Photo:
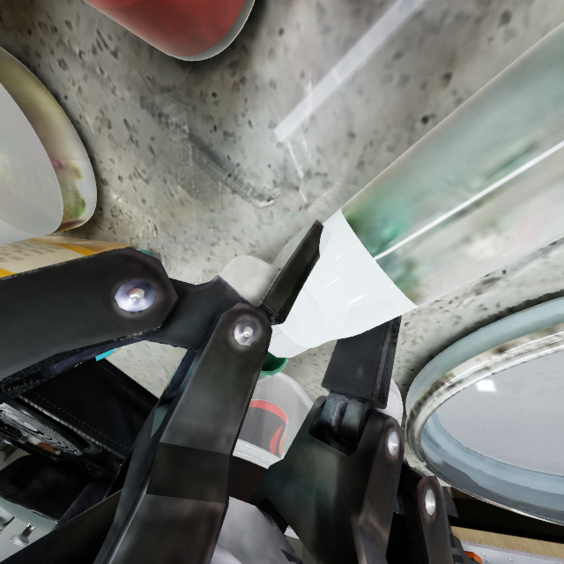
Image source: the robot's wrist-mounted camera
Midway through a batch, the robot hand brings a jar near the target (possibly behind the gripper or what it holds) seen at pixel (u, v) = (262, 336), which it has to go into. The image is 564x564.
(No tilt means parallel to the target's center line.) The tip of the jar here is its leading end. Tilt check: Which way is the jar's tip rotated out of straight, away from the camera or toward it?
The tip is rotated 2.0° away from the camera.
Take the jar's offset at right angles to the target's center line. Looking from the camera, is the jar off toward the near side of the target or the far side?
Near side
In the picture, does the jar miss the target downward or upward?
It misses upward in the picture.
